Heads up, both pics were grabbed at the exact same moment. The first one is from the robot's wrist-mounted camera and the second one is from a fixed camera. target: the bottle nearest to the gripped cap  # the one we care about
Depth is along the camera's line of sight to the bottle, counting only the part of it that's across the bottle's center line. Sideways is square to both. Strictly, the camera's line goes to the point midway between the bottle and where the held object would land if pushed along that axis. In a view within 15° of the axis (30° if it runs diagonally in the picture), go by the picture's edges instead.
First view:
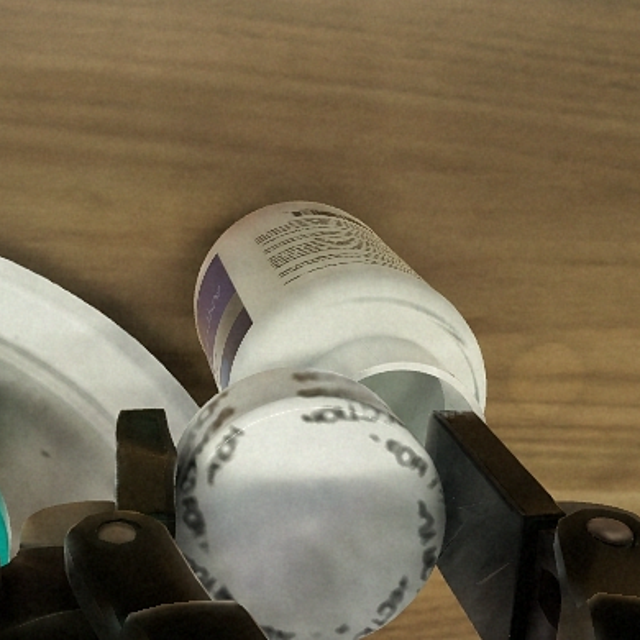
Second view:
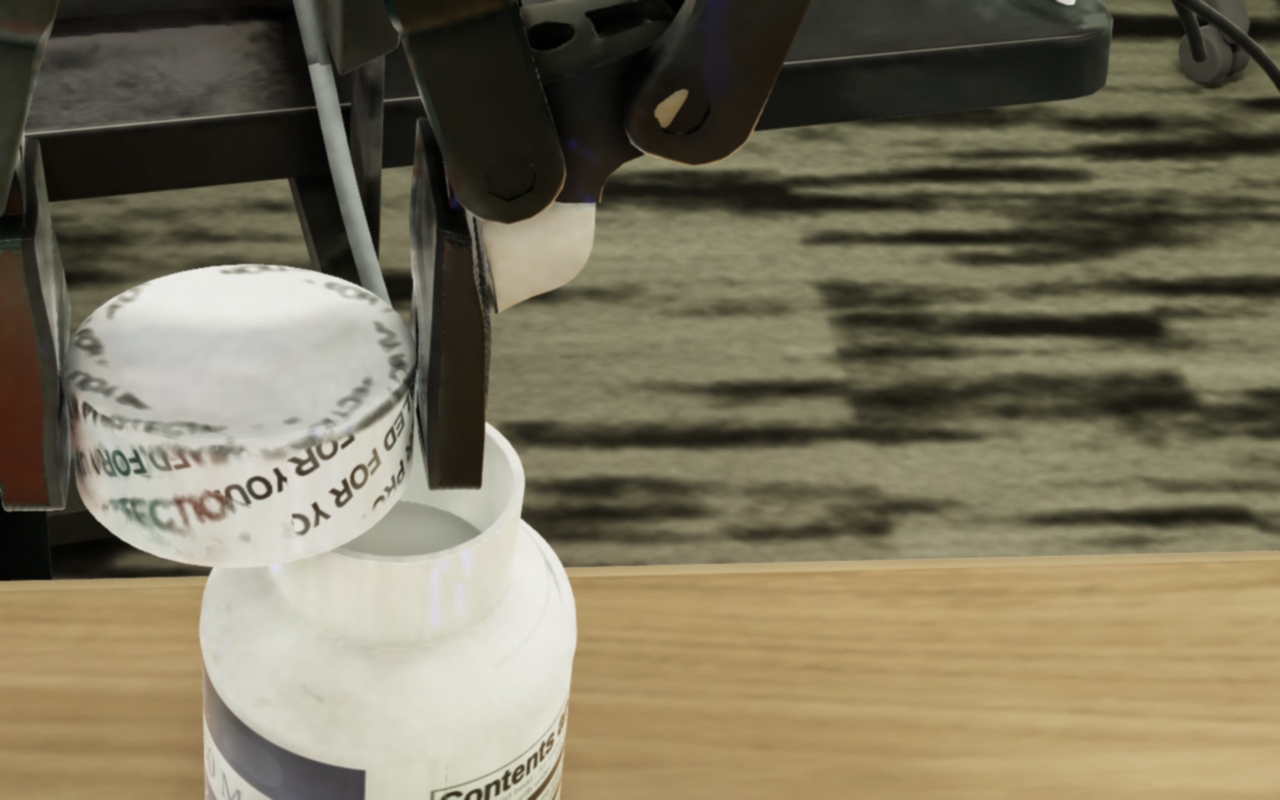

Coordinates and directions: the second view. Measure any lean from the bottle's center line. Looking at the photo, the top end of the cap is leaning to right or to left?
left
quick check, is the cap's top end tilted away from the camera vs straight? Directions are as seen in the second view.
yes
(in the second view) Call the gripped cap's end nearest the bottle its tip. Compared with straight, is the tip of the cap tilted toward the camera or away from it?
The tip is tilted 5° toward the camera.
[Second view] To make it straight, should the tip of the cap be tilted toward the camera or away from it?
The tip should be tilted 5° away from the camera.
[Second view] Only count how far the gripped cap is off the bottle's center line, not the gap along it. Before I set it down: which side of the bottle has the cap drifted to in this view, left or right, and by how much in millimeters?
Left, 17 millimeters
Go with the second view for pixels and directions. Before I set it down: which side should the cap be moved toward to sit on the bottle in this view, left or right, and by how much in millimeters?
Right, 17 millimeters
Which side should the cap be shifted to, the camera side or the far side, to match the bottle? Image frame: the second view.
The far side, 4 mm.
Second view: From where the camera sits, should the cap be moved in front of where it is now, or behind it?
behind
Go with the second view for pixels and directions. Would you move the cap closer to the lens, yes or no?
No
